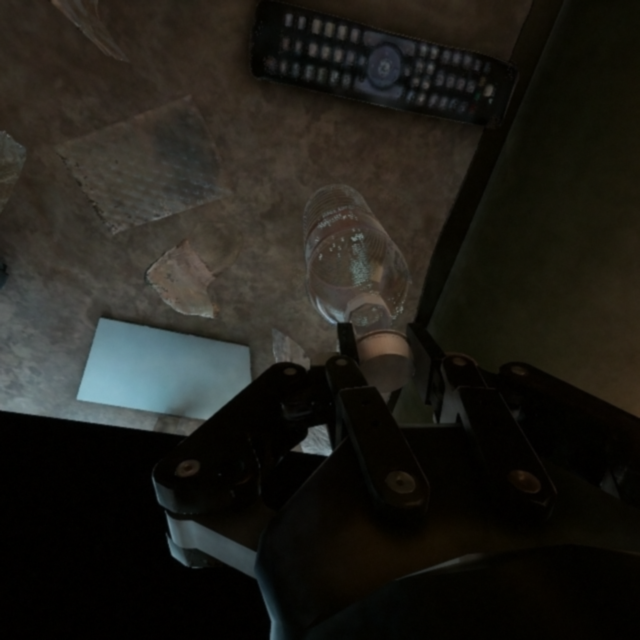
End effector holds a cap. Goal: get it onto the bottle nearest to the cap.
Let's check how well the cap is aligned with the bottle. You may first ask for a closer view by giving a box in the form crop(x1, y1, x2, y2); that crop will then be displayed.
crop(320, 280, 440, 400)
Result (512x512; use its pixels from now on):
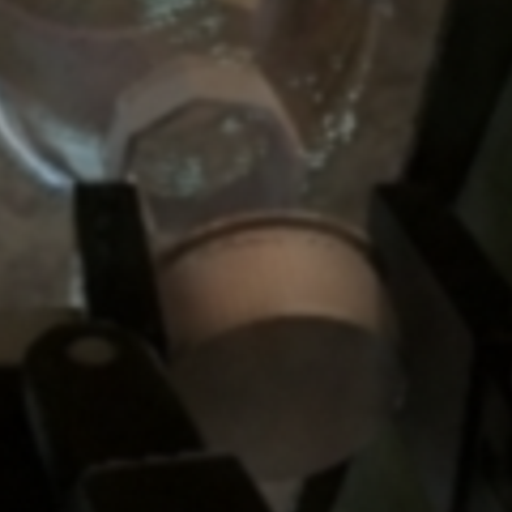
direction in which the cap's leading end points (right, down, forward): [-0.07, -0.64, 0.76]
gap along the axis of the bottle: 27.1 mm
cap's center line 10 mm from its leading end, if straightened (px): [273, 368]
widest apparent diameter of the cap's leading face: 277 px
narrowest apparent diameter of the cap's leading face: 185 px
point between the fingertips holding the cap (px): [246, 264]

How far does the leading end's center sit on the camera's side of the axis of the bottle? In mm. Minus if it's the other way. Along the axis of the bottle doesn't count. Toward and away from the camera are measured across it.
0.2
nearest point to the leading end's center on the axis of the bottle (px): [249, 313]

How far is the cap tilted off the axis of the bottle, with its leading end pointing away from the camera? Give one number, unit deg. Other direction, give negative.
-7

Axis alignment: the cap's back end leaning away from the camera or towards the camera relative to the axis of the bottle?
away
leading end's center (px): [254, 310]
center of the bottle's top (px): [208, 180]
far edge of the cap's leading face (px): [281, 394]
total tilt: 7°
